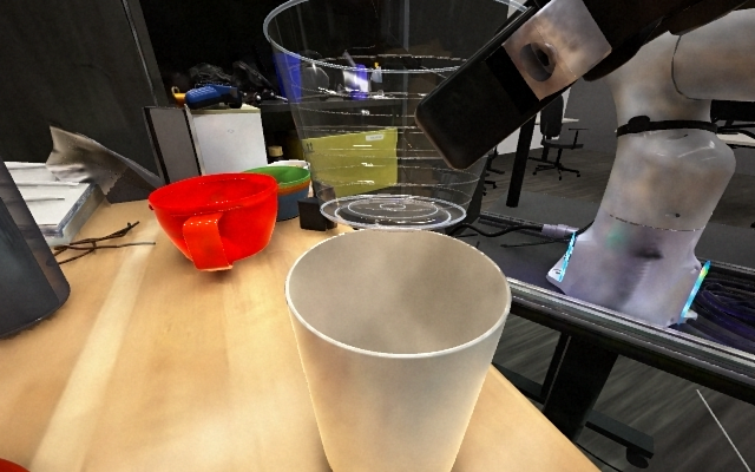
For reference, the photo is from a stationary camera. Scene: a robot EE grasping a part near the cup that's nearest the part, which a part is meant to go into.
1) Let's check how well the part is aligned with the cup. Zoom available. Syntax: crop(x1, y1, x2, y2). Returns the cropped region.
crop(110, 0, 570, 460)
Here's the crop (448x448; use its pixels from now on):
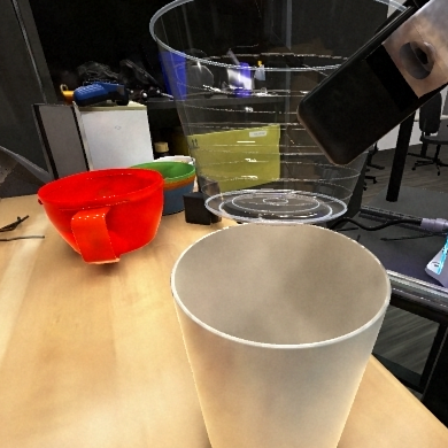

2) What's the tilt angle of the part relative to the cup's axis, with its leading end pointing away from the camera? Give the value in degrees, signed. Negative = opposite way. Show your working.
If it were straight, the part would be seen about 68° from end-on
It's seen about 76° from end-on
Its tail end leans 76 - 68 = 8° further from the camera, so its leading end points nearer to the camera
Final answer: -8

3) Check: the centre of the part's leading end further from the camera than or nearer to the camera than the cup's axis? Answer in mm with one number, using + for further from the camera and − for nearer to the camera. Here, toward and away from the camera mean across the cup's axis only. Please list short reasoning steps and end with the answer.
Leading end at (275,208), cup at (278,264)
Gap along the axis ≈ 24.8 mm
Pushed straight in, it lands at (274,255)
Its miss has a component of 9.4 px further from the camera
Scale that way ≈ 1.11 px/mm
Offset = 9.4 / 1.11 = 8.5 mm
Final answer: 8.5
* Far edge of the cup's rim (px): (279,222)
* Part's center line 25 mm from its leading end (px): (277,152)
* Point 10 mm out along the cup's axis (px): (278,246)
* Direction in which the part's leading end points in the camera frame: [-0.01, 0.95, 0.30]
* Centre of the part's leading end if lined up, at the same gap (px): (280,216)
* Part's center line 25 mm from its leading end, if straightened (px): (277,153)
